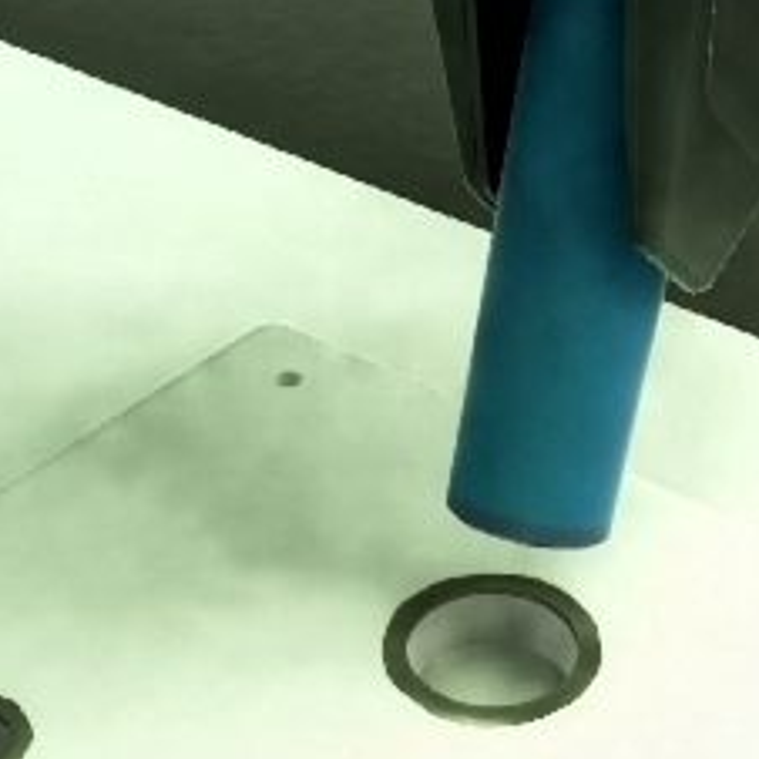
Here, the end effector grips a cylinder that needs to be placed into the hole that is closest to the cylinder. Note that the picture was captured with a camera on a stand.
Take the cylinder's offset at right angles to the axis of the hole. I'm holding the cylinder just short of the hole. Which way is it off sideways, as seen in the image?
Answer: Right.
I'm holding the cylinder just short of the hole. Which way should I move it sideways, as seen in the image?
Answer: Left.
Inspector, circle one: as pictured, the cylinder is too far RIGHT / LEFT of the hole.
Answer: Right
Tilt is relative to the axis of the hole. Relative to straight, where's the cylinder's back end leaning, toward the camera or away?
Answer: It's leaning away from the camera.
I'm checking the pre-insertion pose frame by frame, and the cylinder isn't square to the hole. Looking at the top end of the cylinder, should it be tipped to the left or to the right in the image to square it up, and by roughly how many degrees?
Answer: To the left, about 9.5°
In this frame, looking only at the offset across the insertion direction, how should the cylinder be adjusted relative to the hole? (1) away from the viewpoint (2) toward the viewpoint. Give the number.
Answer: 2
